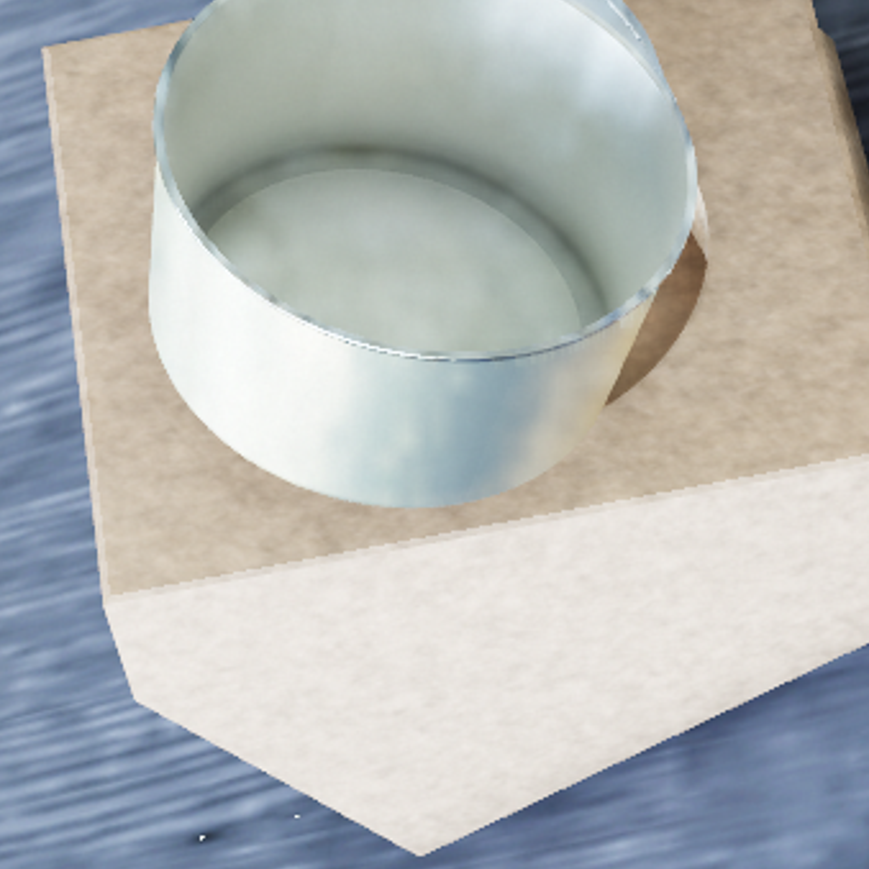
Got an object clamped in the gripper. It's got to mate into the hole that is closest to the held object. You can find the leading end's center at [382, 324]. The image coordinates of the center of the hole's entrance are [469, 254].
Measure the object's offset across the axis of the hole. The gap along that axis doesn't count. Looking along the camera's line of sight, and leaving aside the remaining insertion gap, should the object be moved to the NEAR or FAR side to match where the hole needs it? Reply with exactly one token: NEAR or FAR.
FAR
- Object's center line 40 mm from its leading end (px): [422, 165]
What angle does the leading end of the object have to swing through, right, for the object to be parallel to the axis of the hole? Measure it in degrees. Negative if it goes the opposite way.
17.3
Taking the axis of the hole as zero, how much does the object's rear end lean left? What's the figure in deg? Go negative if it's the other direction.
-17.3
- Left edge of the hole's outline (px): [234, 305]
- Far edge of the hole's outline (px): [428, 75]
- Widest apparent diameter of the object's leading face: 472 px
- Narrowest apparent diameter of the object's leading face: 356 px
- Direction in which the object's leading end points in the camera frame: [-0.17, 0.65, 0.74]
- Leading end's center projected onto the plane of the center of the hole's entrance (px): [402, 411]
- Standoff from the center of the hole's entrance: 25 mm
